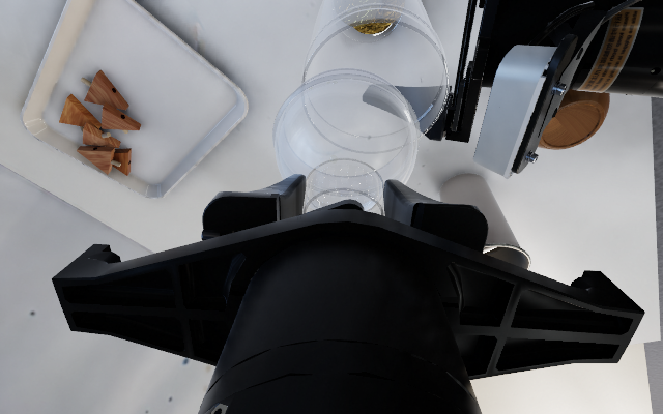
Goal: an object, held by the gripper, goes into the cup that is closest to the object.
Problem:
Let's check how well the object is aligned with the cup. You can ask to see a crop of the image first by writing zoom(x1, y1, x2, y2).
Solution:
zoom(160, 0, 530, 370)
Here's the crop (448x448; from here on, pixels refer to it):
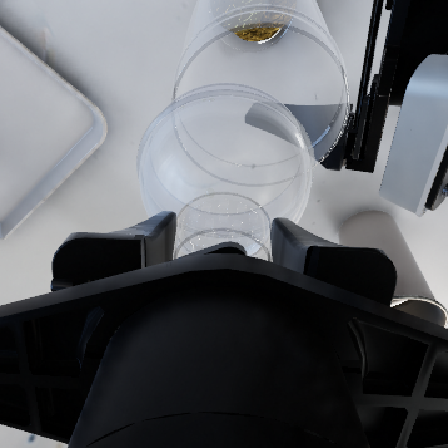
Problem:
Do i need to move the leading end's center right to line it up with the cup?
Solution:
Yes
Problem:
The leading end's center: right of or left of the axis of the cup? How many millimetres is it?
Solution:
16.8 mm left
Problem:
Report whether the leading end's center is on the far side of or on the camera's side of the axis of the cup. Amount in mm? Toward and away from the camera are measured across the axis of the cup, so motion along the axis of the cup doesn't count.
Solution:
20.4 mm to the far side
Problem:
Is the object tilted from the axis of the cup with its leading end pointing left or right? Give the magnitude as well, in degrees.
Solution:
0°
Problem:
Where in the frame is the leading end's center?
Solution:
(225, 157)
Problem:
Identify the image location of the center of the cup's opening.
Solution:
(258, 117)
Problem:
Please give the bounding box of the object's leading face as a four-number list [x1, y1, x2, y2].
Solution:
[149, 81, 303, 214]
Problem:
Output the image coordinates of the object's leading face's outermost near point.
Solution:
(222, 81)
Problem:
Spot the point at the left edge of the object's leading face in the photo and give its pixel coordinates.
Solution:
(149, 159)
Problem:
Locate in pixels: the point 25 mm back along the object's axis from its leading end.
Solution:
(224, 187)
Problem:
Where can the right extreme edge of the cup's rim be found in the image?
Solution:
(345, 114)
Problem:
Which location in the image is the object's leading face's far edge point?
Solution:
(227, 214)
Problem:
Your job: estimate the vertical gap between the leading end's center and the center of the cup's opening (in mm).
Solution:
2.4
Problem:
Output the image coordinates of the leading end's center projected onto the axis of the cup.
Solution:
(258, 120)
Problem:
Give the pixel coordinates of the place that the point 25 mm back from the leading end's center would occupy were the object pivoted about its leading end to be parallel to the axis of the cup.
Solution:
(224, 188)
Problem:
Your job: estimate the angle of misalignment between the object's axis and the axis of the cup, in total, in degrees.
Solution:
1
